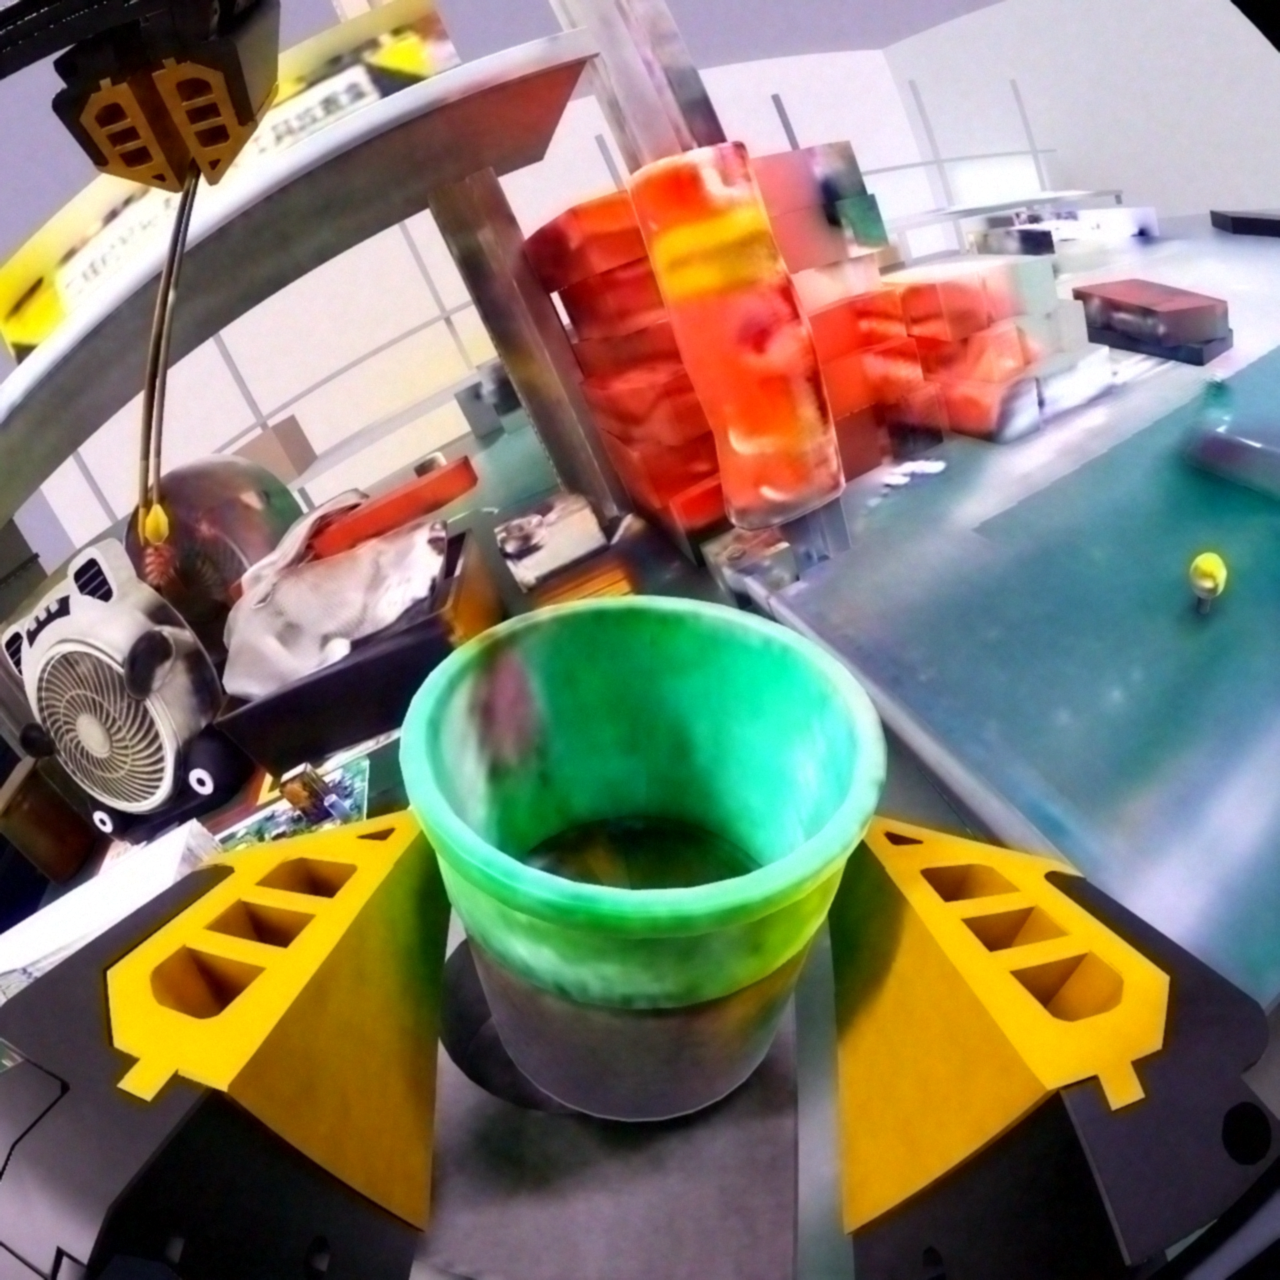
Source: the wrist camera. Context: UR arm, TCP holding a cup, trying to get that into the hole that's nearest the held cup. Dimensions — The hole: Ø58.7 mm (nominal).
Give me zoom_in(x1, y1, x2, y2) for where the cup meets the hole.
zoom_in(220, 500, 1000, 1280)
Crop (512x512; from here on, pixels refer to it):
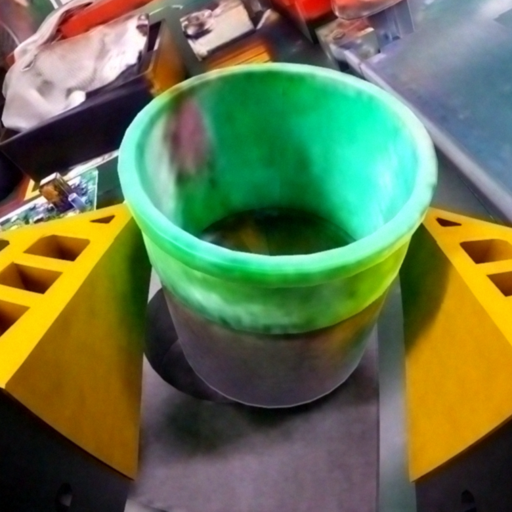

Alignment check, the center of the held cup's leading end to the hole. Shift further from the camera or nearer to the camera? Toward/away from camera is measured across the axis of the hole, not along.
further

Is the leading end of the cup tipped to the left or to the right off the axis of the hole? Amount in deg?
right, 1°

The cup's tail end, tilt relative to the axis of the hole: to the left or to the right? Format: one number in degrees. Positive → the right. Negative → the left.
-1

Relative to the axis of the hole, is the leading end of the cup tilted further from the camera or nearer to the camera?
further
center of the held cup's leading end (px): (273, 320)
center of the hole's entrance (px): (229, 324)
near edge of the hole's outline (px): (228, 403)
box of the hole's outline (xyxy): [140, 263, 319, 402]
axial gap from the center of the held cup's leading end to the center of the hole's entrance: 10.3 mm
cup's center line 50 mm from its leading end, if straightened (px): (279, 187)
